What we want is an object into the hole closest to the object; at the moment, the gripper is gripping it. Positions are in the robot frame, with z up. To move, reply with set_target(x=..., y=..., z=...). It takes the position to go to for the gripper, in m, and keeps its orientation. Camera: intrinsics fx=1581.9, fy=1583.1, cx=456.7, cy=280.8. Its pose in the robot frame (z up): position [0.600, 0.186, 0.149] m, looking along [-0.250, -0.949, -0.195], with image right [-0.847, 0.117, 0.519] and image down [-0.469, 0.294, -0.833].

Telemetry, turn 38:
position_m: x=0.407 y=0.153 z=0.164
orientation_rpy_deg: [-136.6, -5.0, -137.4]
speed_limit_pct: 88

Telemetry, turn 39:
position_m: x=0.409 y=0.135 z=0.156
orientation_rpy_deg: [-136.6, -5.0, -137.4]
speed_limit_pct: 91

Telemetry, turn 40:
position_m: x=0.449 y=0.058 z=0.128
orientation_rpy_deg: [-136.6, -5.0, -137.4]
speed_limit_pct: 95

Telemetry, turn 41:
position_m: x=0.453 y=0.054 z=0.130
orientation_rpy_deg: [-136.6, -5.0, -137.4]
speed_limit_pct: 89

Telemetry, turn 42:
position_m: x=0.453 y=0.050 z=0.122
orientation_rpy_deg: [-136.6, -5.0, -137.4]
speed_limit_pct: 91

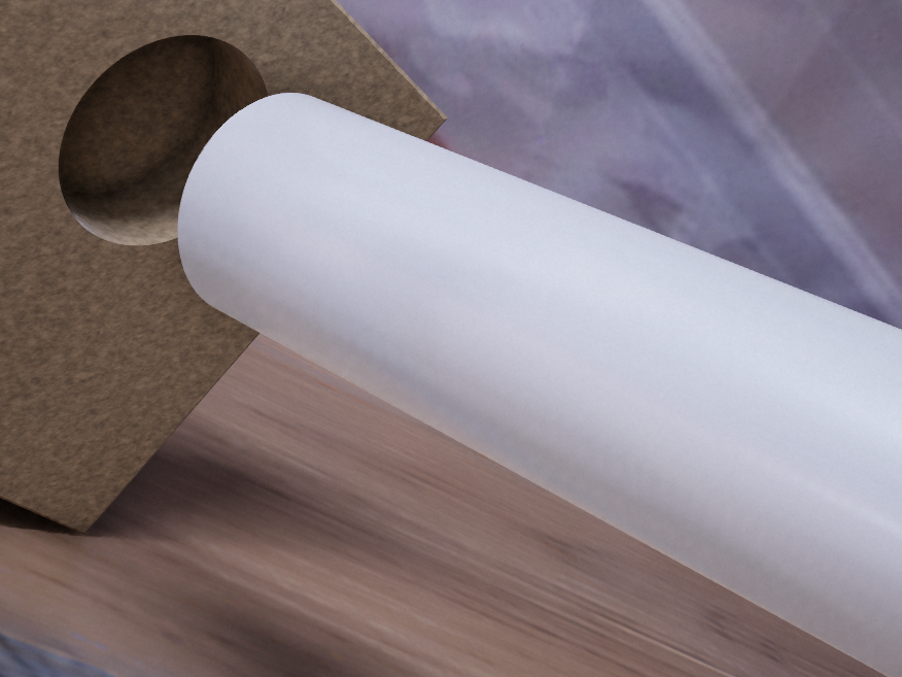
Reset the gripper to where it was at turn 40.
set_target(x=0.449, y=0.058, z=0.128)

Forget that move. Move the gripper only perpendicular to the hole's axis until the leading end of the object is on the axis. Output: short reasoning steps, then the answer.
Now at x=0.453 y=0.050 z=0.122
Move by x=0.007 y=0.005 z=-0.002
x: 0.453 + 0.007 = 0.460
y: 0.050 + 0.005 = 0.055
z: 0.122 - 0.002 = 0.120
So: set_target(x=0.460, y=0.055, z=0.120)
